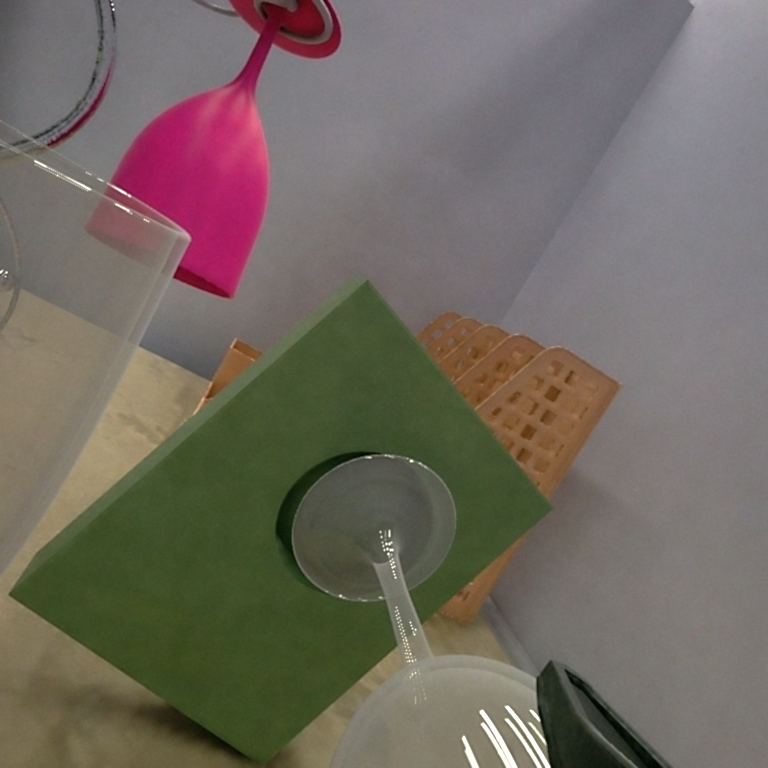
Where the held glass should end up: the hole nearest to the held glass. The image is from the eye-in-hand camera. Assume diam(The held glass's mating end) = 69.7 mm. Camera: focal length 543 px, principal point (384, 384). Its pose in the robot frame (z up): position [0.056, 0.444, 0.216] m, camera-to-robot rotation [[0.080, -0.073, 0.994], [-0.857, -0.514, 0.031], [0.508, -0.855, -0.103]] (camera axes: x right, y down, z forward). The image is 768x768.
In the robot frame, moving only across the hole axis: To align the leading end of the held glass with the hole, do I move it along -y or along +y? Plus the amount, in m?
0.0017 m +y

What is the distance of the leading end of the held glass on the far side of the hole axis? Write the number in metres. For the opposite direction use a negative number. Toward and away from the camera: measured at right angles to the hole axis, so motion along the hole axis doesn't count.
-0.0035

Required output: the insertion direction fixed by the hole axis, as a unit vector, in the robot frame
[0.93, 0.36, 0.00]

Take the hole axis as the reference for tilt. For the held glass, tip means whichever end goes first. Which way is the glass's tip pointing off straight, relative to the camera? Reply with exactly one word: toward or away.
toward

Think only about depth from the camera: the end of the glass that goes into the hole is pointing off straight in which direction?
Toward the camera

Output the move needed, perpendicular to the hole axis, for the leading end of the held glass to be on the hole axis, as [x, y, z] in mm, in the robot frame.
[-0.6, 1.7, -7.7]

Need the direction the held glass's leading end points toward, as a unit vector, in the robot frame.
[0.93, 0.35, 0.07]

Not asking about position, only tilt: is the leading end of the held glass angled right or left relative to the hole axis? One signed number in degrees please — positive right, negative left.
3

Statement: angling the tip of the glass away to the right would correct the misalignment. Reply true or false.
false
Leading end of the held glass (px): (375, 528)
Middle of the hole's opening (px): (356, 526)
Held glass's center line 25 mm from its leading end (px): (387, 565)
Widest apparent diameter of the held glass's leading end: 166 px
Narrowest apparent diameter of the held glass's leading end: 139 px
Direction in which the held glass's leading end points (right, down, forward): [-0.19, -0.31, 0.93]
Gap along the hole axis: 0.0136 m
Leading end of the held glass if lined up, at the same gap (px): (362, 542)
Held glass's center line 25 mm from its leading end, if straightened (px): (389, 562)
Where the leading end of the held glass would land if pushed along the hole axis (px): (368, 513)
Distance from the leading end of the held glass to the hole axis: 0.0079 m
